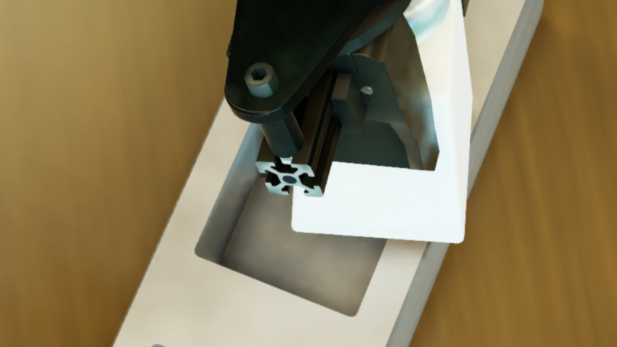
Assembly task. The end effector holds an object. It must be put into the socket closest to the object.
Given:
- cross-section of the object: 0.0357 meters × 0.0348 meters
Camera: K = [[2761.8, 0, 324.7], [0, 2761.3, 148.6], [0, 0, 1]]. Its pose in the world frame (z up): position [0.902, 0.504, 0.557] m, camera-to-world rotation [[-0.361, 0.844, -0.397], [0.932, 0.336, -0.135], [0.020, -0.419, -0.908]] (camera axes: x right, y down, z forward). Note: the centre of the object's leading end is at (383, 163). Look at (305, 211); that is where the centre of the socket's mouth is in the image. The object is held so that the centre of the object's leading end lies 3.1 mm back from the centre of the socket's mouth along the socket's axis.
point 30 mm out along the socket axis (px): (307, 149)
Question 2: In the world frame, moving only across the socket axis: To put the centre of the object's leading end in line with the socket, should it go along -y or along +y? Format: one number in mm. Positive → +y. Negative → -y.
-11
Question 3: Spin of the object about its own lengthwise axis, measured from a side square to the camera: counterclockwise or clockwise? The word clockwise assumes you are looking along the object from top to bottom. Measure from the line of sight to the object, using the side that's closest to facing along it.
clockwise
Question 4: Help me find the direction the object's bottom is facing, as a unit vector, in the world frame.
[0.03, 0.09, -1.00]
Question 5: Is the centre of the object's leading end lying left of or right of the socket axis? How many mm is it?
right, 15 mm
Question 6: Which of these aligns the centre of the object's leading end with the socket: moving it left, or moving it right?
left
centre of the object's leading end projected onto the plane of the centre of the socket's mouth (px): (382, 169)
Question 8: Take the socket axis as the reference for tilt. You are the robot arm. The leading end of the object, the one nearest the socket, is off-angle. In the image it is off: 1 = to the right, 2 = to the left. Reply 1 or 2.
1
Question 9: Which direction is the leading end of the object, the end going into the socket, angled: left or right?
right
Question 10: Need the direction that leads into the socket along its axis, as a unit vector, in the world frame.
[0.00, 0.00, -1.00]
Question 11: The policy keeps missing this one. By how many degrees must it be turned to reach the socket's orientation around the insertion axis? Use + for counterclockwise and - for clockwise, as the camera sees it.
-17°
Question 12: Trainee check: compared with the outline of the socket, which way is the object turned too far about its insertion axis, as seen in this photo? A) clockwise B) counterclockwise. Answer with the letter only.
B
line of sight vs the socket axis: 24 deg
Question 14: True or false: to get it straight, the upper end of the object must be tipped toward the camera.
True
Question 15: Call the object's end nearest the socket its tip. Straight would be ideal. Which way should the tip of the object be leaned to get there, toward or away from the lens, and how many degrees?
Away from the lens, 3°
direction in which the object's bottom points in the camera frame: [0.05, 0.47, 0.88]
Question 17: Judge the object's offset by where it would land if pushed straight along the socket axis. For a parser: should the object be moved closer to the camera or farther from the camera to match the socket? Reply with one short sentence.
It should be moved closer to the camera.
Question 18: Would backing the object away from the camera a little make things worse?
Yes
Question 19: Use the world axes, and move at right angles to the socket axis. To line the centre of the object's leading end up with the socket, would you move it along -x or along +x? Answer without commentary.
+x
